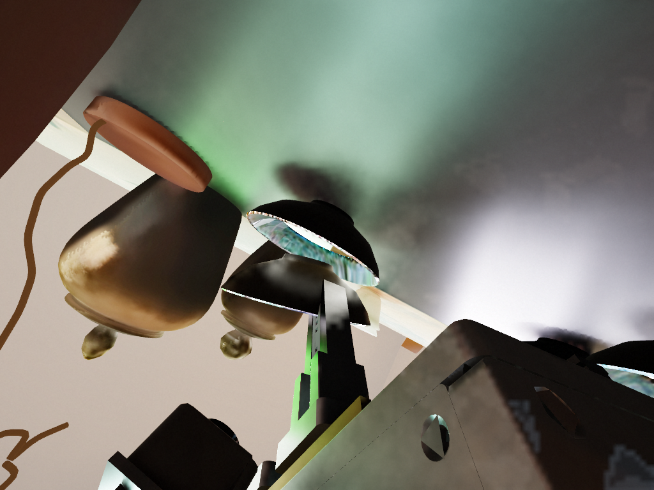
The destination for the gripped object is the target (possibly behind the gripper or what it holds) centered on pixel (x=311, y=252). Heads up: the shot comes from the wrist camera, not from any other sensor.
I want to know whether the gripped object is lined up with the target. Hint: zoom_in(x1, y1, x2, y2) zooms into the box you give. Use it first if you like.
zoom_in(180, 160, 410, 390)
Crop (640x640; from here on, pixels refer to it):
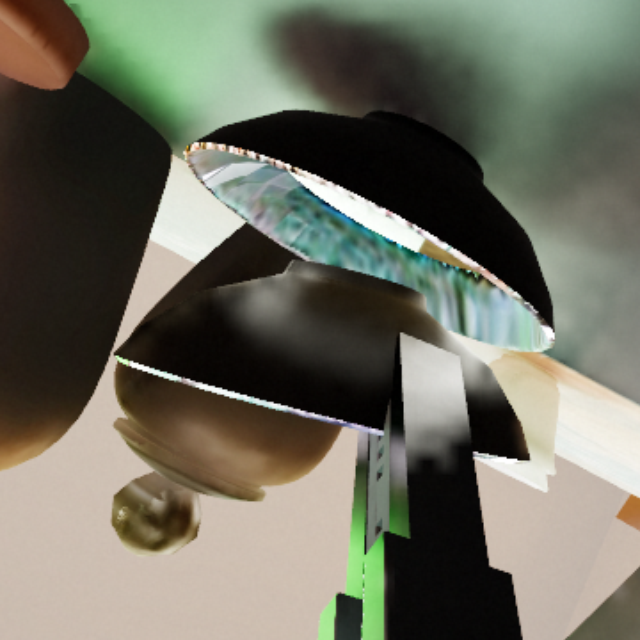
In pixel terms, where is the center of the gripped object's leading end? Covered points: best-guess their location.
(358, 280)
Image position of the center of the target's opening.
(365, 257)
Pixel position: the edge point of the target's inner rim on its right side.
(536, 347)
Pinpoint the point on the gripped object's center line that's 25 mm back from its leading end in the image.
(326, 398)
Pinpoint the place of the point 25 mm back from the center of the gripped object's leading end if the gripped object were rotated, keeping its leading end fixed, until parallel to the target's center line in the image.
(300, 388)
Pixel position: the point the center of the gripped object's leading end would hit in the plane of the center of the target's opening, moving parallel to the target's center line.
(369, 259)
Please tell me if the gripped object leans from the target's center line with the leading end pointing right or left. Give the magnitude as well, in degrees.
Left, 13 degrees
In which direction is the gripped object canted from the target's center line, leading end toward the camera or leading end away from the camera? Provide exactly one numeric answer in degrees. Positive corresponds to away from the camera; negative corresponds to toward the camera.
-3
